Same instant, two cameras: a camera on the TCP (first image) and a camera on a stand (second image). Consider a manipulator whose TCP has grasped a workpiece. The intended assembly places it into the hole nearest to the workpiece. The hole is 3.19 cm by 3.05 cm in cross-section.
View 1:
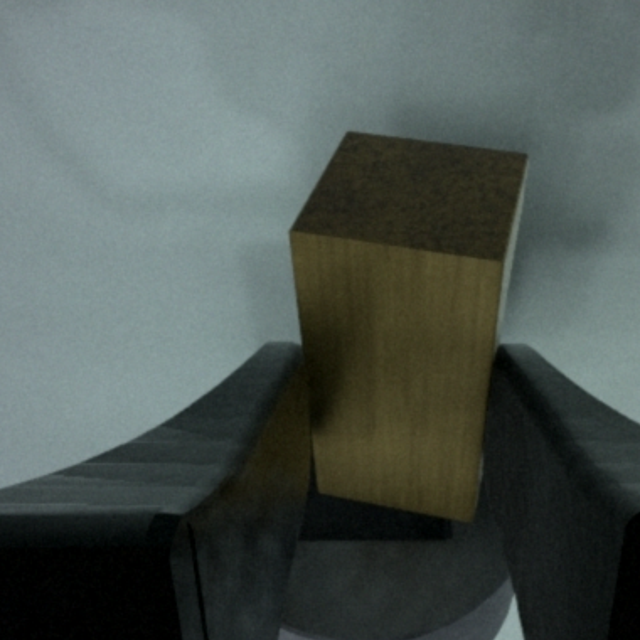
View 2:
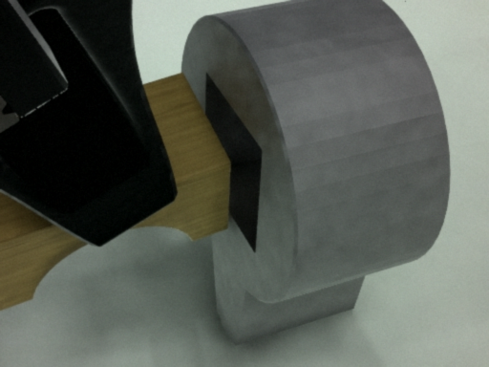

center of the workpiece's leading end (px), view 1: (410, 449)
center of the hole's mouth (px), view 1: (366, 468)
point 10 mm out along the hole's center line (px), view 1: (365, 439)
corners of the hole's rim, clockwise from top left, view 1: (289, 404), (444, 403), (453, 539), (276, 541)
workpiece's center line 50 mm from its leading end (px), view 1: (415, 237)
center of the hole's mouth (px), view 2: (230, 162)
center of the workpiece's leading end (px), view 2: (206, 151)
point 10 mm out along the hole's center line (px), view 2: (190, 171)
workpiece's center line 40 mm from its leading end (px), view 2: (43, 205)
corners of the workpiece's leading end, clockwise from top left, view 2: (182, 70), (231, 163), (228, 229), (184, 141)
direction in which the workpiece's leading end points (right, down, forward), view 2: [0.91, -0.32, 0.26]
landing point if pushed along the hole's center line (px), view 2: (216, 149)
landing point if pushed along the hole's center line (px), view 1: (410, 456)

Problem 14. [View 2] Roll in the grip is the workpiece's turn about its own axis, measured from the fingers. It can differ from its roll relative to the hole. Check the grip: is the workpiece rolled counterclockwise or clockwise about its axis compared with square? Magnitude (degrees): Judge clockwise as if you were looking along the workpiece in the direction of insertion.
clockwise, 14.2°

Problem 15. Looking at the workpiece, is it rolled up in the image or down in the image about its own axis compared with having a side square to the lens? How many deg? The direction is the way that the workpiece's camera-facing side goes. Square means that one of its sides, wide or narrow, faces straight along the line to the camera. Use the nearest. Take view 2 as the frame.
up, 34.2°

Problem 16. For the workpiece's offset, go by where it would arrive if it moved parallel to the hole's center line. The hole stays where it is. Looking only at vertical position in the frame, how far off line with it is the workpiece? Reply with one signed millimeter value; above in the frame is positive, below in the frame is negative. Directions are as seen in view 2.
+3.7 mm

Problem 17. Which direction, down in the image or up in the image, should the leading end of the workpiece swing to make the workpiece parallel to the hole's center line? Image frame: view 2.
down

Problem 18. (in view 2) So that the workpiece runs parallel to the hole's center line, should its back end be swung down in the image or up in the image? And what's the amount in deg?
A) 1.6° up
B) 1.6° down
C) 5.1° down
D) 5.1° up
D

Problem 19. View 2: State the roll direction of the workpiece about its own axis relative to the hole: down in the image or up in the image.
down

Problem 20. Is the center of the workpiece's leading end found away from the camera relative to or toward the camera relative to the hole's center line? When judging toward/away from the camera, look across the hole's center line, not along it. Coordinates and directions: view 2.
away

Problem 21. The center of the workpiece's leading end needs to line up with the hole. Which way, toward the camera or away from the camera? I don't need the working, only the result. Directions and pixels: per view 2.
toward

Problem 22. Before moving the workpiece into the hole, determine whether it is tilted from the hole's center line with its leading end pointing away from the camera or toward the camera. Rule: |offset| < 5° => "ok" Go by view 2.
ok

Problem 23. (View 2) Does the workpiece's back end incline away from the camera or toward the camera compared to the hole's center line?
away
